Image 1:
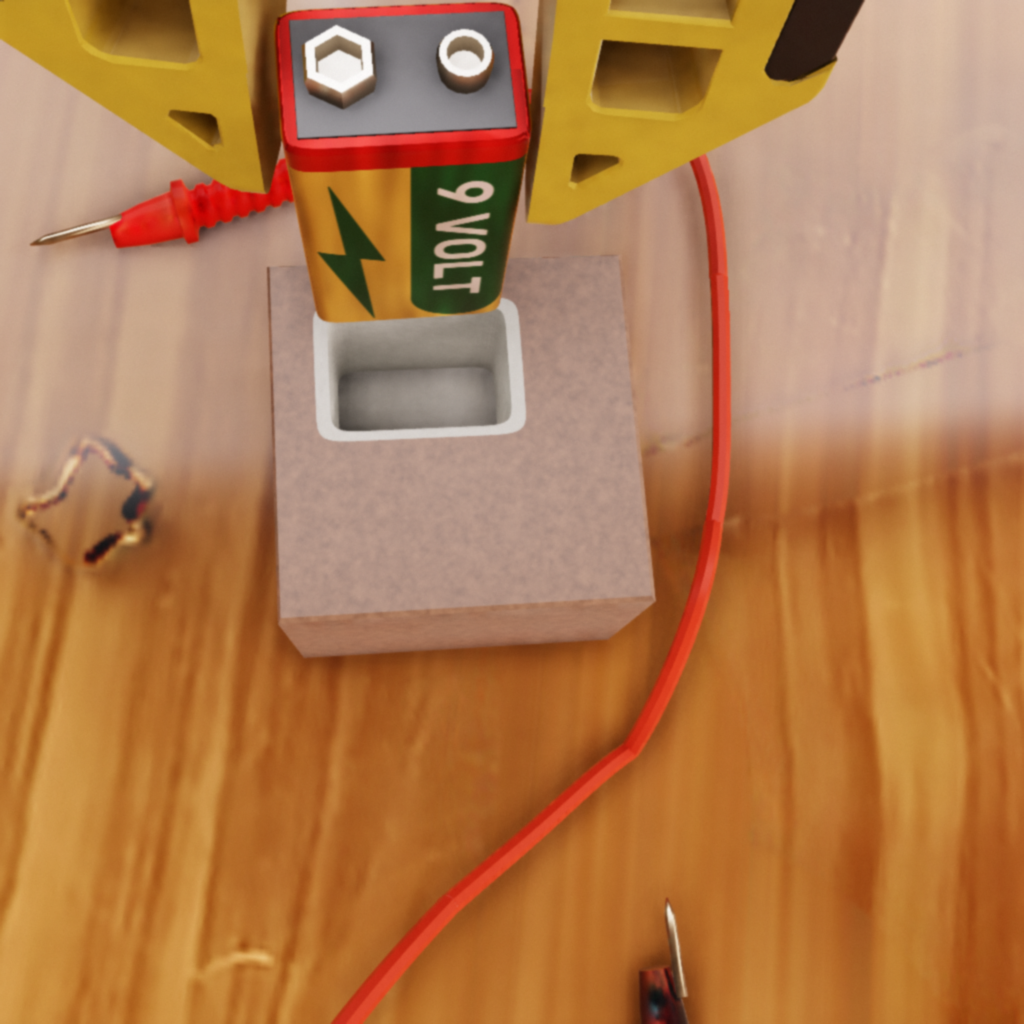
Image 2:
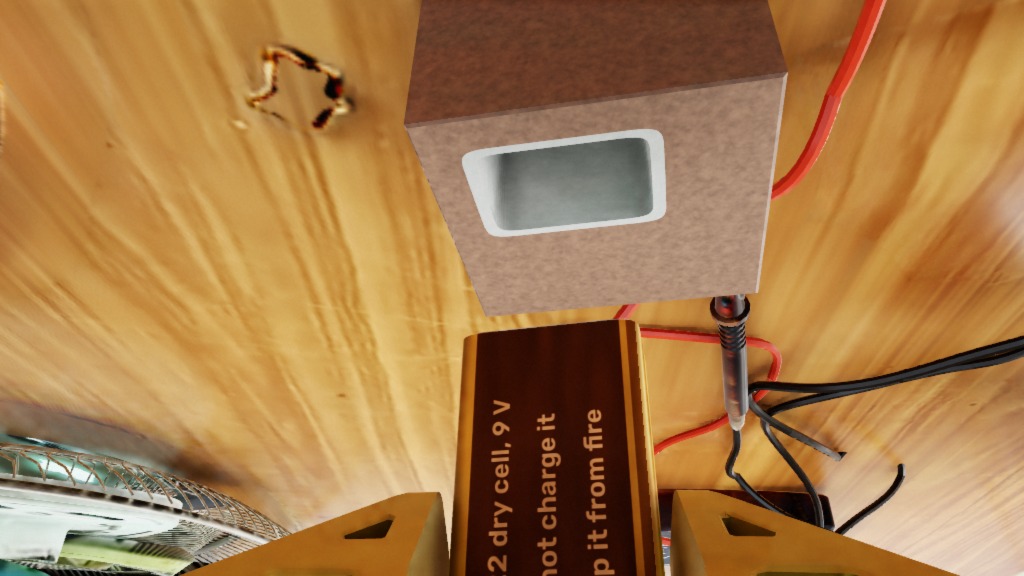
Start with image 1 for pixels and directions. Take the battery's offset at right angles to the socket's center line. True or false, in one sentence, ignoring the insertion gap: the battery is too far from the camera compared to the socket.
True, it is too far from the camera.
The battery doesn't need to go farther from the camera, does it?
No, it doesn't.
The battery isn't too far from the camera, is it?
Yes, it is.
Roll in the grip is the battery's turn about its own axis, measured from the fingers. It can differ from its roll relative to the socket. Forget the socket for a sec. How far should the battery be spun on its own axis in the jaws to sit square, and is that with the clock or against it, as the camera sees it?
9 degrees with the clock
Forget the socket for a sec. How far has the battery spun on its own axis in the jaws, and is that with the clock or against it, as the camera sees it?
9 degrees against the clock
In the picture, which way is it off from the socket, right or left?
left
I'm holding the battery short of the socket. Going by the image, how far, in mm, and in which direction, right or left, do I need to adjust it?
2.1 mm, right
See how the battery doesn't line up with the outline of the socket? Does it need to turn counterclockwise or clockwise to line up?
clockwise
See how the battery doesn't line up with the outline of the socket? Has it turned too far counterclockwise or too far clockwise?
counterclockwise
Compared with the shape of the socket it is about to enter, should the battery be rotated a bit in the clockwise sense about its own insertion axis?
Yes
